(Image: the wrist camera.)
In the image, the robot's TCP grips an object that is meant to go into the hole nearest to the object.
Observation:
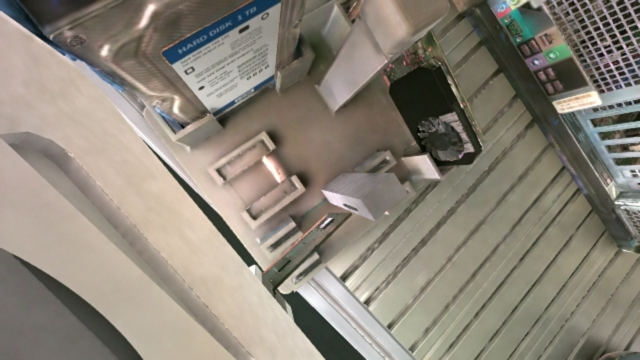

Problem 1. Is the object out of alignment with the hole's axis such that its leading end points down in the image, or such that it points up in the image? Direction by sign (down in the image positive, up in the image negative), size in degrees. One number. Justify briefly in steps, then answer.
Leading end at (339, 213)
50 mm back along its center line: (280, 268)
If it were straight, that would be at (276, 262)
The difference has a component of 7.8 px down in the image
At about 1.71 px/mm, that's 7.8 / 1.71 = 4.6 mm
Its rear end leans asin(4.6 / 50) = 5° that way, so its leading end points up in the image
So: -5

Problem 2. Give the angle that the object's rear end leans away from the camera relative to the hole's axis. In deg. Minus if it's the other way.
-13

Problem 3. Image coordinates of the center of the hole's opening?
(349, 207)

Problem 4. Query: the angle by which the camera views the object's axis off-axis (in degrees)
68

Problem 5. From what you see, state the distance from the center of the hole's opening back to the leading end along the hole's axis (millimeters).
12.0

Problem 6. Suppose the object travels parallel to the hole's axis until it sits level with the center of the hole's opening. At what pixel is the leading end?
(353, 202)

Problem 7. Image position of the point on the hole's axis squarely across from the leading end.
(336, 216)

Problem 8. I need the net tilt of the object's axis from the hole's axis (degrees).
14
